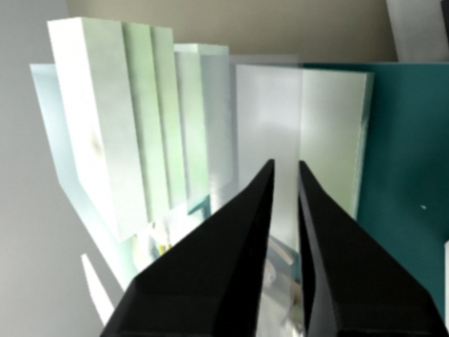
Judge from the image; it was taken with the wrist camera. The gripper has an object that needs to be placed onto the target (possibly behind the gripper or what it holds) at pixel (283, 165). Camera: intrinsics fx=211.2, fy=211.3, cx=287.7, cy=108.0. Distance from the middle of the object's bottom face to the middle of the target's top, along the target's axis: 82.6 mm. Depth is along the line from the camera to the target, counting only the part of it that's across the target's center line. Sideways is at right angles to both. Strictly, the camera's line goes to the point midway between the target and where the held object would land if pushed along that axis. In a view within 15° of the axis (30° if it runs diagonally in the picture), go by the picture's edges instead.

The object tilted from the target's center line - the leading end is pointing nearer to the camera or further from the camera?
nearer
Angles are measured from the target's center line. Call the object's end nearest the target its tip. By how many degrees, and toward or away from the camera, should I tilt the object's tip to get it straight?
15 degrees, away from the camera.
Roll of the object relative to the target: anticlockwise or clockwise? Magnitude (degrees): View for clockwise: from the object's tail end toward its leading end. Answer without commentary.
anticlockwise, 1 degree
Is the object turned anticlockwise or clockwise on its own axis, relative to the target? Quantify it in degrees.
anticlockwise, 1 degree
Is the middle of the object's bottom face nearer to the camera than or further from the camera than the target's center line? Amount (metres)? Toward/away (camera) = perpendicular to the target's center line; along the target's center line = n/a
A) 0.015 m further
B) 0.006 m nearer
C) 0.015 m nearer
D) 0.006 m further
C
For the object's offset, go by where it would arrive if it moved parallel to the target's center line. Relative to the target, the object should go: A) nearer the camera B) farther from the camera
B
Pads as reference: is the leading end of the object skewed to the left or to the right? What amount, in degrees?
Hard to tell from this view: probably between 11 degrees right and 84 degrees right. A closer look or another angle would help.
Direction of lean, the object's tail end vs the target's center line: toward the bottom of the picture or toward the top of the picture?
up
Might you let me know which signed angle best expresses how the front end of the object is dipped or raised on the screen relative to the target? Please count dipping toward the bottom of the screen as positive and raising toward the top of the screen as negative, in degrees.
+13°
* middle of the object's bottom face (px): (236, 193)
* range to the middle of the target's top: 26.7 cm
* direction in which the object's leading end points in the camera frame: [0.83, -0.11, 0.55]
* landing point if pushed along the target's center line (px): (290, 159)
